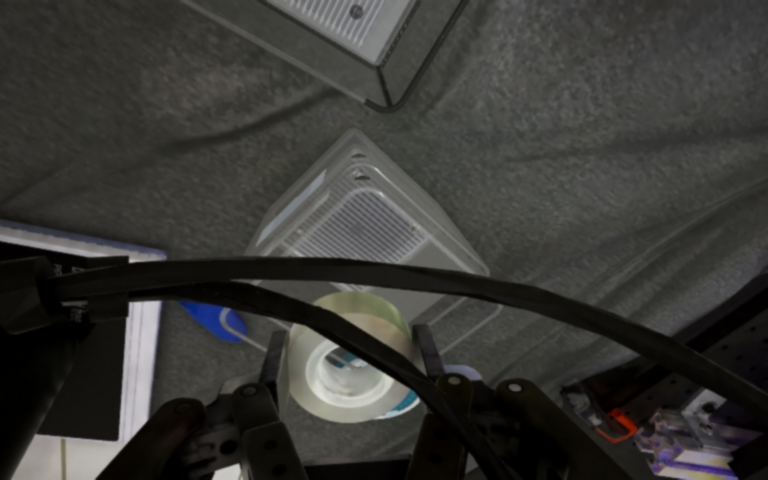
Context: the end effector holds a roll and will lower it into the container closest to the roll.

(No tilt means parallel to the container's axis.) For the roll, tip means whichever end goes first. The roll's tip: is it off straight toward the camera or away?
Away, by 12°.

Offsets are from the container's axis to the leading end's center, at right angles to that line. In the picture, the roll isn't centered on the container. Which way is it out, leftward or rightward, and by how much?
Leftward, 8 mm

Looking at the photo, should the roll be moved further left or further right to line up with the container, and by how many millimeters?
Further right, 8 mm

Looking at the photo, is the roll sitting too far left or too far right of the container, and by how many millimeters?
Too far left, 8 mm
